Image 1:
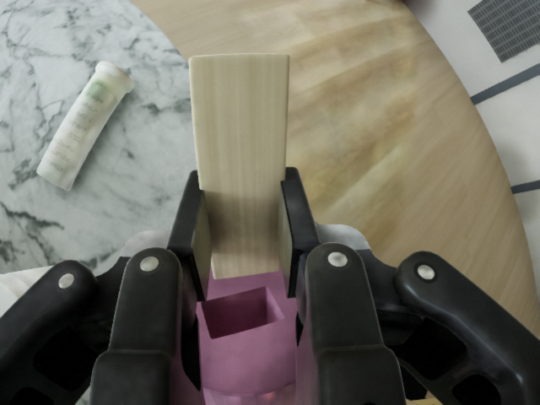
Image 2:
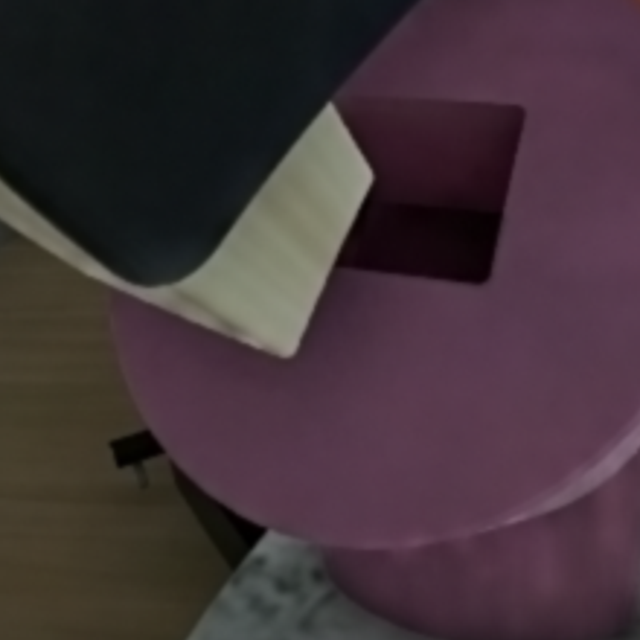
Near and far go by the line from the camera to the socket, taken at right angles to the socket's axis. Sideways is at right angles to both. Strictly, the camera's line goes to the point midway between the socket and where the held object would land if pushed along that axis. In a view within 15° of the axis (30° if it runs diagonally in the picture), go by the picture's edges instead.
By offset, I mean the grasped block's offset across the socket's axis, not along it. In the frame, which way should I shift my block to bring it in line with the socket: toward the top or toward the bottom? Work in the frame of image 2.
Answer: top
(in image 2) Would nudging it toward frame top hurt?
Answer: No
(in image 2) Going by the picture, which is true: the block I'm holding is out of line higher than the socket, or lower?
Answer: lower
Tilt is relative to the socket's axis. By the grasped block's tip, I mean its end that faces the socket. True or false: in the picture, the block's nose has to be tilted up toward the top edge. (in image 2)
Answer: True
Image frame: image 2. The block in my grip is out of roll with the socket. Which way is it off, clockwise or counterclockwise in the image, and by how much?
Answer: Clockwise, by 9.2°.
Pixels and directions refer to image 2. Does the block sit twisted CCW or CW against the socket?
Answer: It sits twisted 9.2° CW.
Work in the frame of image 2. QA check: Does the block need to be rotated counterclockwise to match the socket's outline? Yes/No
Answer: Yes
